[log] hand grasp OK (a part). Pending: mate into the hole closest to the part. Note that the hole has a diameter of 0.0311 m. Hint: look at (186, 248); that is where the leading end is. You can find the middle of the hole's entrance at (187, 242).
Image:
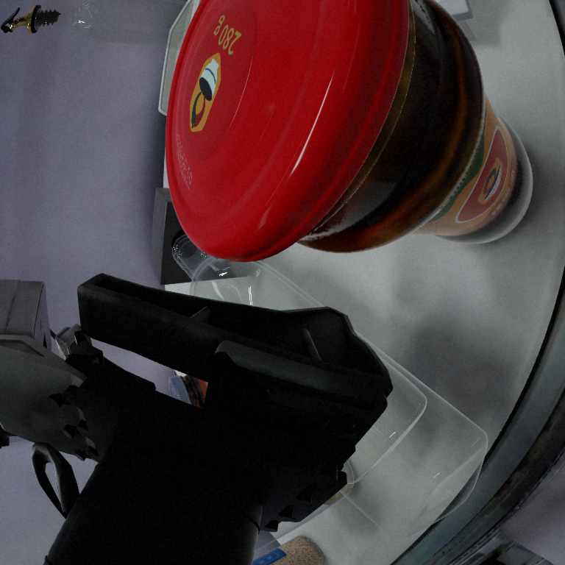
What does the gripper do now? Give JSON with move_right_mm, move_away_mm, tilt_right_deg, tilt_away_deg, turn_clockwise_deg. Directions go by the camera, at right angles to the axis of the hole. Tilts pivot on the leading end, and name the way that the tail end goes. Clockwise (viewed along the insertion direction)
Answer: {"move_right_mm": 3.7, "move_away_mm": -0.4, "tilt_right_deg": -5, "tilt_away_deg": -4, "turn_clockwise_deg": 0}
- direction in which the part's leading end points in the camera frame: [-0.64, -0.50, 0.58]
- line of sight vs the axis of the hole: 31°
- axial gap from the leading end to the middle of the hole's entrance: 6 mm
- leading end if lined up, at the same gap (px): (189, 245)
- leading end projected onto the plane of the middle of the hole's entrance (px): (184, 245)
